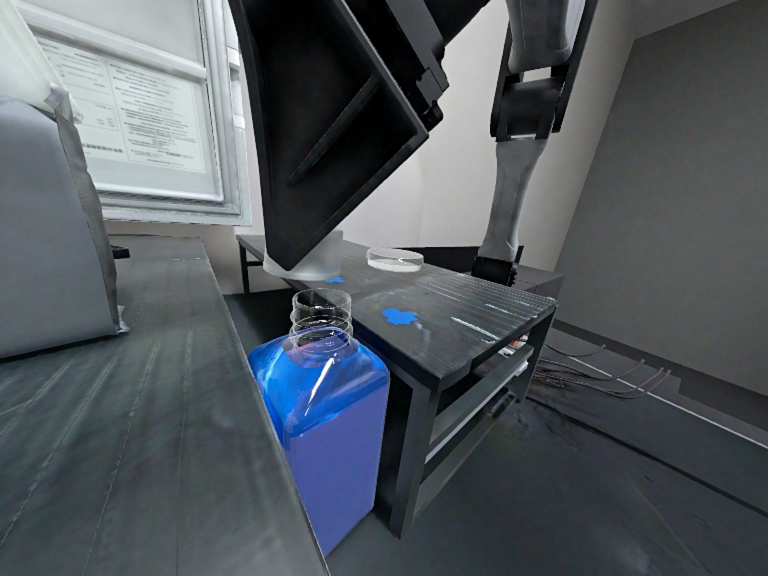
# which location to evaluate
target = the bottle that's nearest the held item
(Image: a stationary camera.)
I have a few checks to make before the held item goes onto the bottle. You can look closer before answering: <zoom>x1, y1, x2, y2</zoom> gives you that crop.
<zoom>220, 180, 390, 350</zoom>
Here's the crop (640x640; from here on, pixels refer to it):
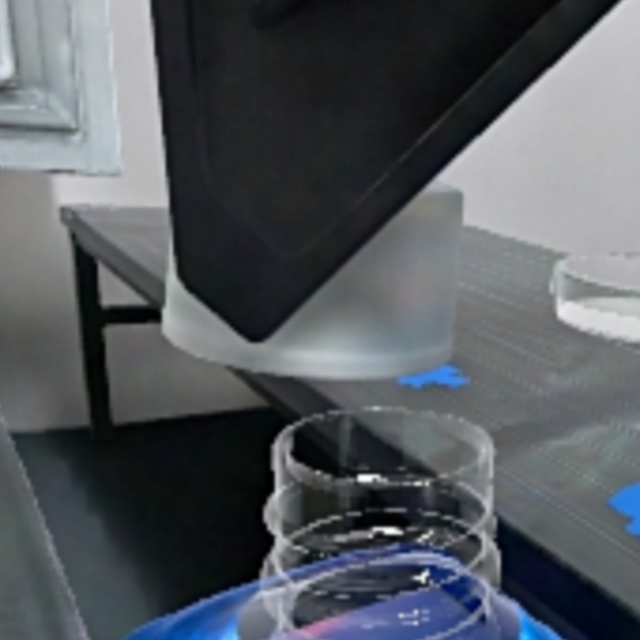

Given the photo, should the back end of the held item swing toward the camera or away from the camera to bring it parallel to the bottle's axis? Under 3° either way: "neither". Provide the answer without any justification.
neither
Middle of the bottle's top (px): [386, 440]
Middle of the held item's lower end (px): [315, 340]
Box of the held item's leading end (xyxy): [162, 307, 451, 381]
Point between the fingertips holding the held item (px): [247, 282]
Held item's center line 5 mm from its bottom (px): [317, 308]
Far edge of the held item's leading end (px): [319, 311]
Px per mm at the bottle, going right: 6.6
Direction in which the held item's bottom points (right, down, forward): [-0.18, 0.94, 0.28]
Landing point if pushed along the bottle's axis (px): [316, 434]
